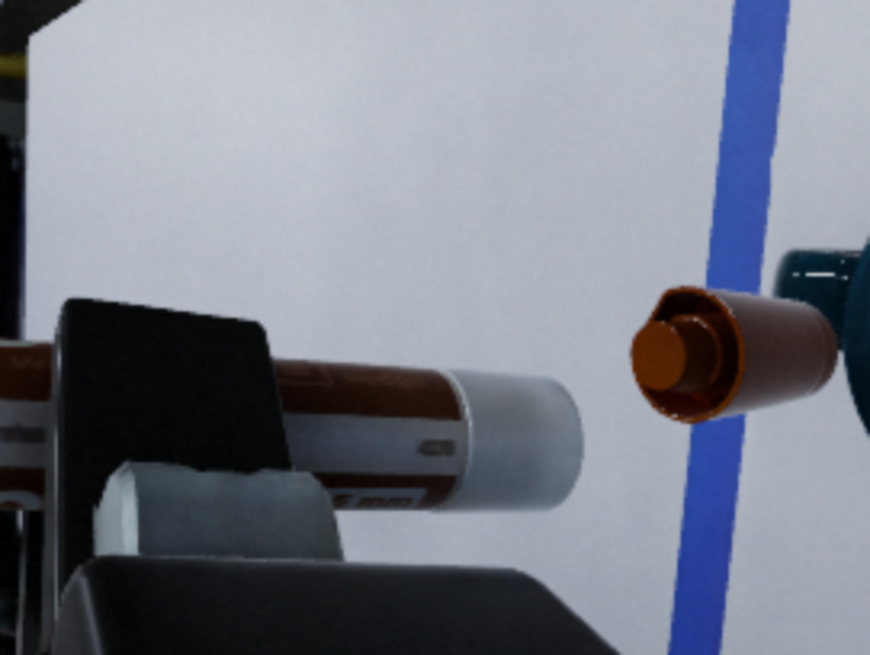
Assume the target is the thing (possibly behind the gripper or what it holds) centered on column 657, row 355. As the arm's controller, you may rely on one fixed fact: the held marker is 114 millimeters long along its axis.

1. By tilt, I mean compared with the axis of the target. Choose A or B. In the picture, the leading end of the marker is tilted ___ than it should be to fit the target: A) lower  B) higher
A
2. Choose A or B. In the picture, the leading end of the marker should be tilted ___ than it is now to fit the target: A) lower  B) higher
B
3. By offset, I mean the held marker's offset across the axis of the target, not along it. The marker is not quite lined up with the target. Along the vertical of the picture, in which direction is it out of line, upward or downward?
Downward
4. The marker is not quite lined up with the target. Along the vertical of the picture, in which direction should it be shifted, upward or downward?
Upward
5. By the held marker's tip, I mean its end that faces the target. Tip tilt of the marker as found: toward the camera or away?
As found, the tip is tilted 4° toward the camera.
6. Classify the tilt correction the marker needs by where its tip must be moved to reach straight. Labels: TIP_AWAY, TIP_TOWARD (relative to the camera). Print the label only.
TIP_AWAY
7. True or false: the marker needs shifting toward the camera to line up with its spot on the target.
True
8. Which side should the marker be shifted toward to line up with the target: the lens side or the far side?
the lens side
